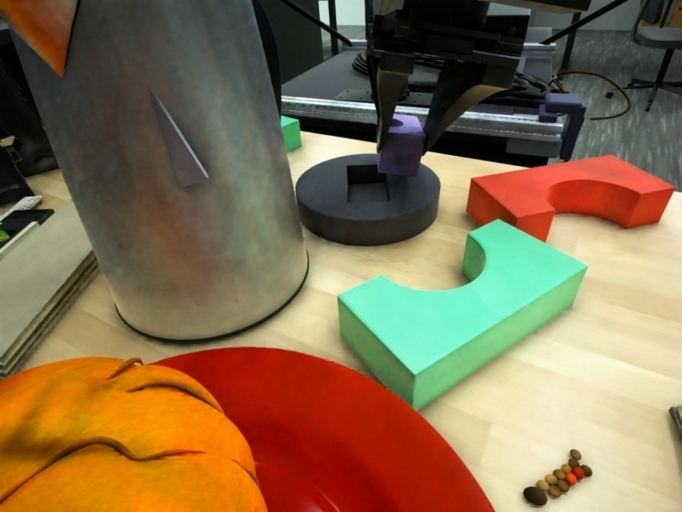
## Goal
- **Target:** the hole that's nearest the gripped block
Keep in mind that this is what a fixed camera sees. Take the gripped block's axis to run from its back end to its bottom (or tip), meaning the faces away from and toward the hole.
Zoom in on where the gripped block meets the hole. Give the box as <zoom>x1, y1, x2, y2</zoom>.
<zoom>280, 40, 460, 220</zoom>
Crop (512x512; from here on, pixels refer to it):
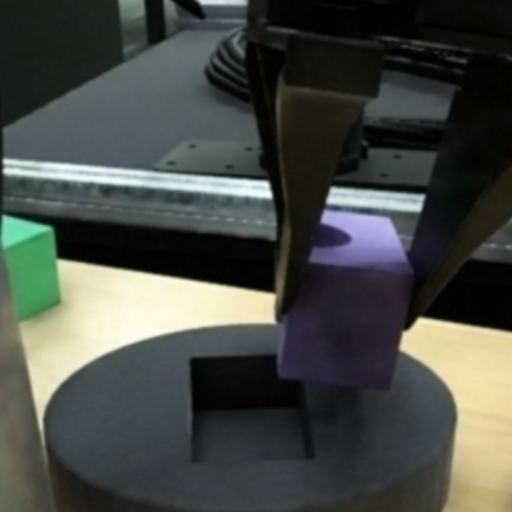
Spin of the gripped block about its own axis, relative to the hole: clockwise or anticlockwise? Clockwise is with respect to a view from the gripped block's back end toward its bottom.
Clockwise
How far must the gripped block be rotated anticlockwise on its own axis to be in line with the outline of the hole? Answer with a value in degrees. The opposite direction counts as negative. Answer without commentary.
2.0
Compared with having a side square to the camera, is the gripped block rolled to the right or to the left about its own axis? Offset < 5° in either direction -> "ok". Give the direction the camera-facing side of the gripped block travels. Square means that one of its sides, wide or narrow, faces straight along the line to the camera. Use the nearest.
Right
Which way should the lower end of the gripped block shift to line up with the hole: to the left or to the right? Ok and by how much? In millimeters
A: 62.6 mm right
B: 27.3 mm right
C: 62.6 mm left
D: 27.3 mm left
D
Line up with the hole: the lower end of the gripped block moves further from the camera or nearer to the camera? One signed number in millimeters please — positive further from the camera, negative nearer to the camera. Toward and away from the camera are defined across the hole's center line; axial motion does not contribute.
-13.6
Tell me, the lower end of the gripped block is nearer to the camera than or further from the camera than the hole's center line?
Further
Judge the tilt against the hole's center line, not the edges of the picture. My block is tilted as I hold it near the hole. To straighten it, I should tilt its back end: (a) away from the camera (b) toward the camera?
b
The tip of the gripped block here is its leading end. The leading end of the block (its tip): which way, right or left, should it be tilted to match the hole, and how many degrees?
Right, 8.2°
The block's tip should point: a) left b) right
b
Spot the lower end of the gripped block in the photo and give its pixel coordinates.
(327, 346)
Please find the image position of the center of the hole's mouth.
(247, 404)
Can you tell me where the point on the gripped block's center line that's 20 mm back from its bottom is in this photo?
(337, 289)
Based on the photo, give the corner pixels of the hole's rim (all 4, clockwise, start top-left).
(189, 357), (299, 353), (315, 459), (186, 463)
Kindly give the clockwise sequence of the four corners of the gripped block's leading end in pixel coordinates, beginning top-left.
(273, 308), (370, 319), (391, 391), (278, 378)
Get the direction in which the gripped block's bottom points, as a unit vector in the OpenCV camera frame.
[-0.10, 0.85, 0.52]
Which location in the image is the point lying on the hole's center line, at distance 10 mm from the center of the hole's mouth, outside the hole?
(247, 377)
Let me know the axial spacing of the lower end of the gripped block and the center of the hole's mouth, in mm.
14.6 mm
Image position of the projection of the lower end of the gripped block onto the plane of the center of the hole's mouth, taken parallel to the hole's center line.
(326, 385)
